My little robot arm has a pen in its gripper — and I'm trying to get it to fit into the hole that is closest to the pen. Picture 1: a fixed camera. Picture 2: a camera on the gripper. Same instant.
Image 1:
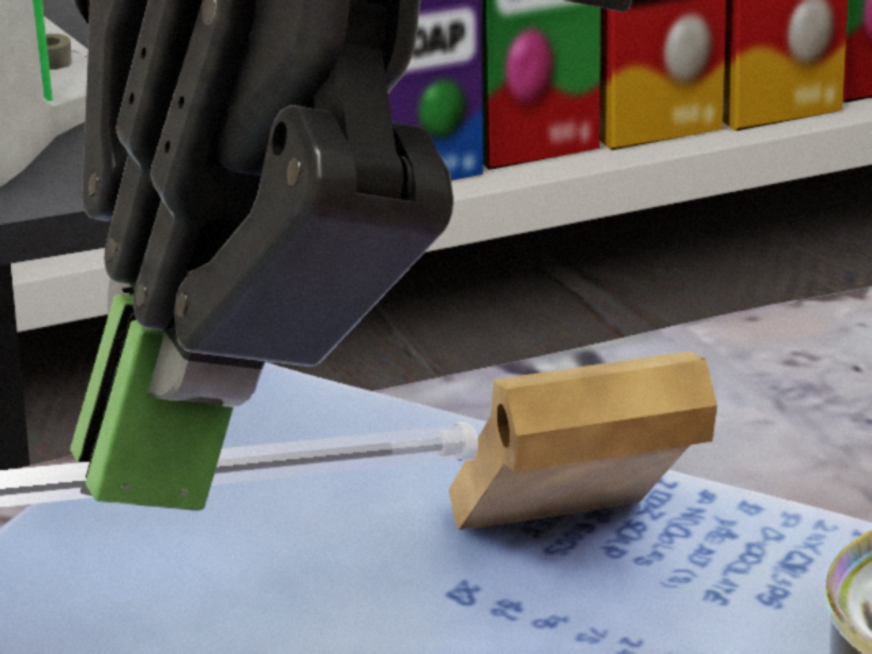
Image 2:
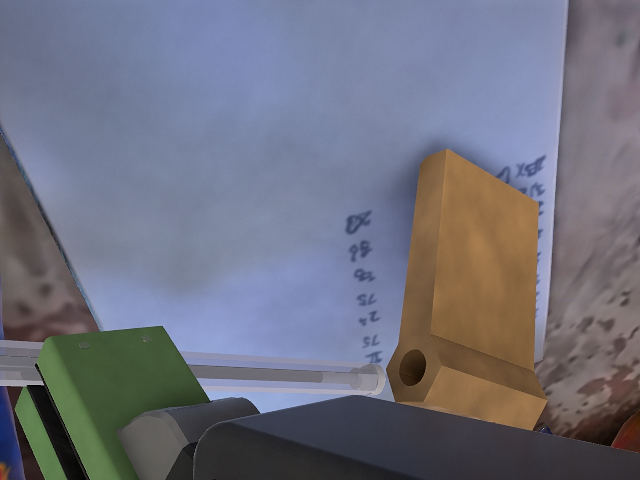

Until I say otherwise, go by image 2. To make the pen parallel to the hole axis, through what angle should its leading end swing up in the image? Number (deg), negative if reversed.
-10
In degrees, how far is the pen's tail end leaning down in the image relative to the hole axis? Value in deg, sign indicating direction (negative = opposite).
10
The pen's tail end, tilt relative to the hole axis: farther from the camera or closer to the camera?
closer
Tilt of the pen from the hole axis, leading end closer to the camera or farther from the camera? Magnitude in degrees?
2 degrees farther
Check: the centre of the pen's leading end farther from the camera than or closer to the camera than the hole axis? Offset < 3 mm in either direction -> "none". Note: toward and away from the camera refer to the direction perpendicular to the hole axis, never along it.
none
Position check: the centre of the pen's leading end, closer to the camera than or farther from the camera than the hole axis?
farther
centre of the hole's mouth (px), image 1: [503, 425]
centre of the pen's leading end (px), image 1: [471, 440]
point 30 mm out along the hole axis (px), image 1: [362, 447]
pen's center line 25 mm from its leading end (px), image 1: [357, 452]
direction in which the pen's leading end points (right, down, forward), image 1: [0.92, -0.08, 0.38]
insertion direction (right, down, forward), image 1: [0.97, -0.14, 0.22]
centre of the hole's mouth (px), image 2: [412, 367]
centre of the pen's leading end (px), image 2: [376, 379]
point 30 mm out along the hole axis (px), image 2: [321, 338]
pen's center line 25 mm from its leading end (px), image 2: [295, 375]
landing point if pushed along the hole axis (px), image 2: [400, 386]
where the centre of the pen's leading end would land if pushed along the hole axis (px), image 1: [511, 434]
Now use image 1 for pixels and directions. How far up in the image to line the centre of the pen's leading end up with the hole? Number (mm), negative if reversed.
2.1
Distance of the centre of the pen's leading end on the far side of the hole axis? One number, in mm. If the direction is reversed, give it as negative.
-5.5
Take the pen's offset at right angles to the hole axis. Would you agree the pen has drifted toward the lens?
Yes
